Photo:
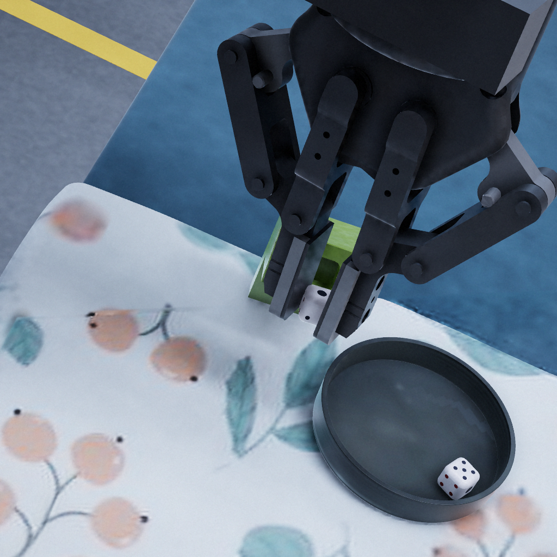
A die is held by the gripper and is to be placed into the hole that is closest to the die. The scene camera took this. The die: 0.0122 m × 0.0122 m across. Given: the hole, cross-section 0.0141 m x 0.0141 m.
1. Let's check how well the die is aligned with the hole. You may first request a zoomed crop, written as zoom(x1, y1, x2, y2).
zoom(260, 230, 370, 340)
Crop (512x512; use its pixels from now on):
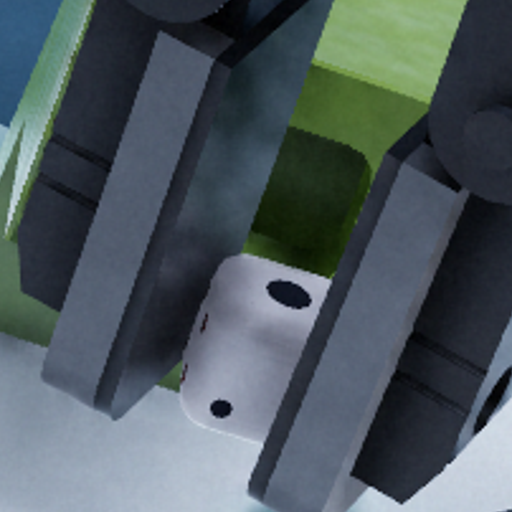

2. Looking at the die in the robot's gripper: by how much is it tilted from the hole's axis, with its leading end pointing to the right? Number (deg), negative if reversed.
-1

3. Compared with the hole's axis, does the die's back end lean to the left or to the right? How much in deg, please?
right, 1°

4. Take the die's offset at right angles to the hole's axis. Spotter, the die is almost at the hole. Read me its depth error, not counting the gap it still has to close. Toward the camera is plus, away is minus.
-2 mm

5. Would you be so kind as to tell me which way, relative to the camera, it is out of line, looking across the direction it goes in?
Away from the camera

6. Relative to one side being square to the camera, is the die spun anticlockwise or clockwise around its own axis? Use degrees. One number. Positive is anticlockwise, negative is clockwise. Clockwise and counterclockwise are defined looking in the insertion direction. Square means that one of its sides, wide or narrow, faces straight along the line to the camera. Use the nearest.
-15

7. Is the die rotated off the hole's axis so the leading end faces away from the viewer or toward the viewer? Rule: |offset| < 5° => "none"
toward

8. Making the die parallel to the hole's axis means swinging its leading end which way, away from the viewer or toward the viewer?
away

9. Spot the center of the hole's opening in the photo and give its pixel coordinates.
[277, 200]

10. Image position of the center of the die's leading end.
[268, 313]

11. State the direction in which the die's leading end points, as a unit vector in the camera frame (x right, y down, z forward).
[0.06, -0.52, 0.85]

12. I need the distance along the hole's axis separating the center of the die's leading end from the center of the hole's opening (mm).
17 mm

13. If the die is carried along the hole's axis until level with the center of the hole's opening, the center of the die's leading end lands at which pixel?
[276, 226]
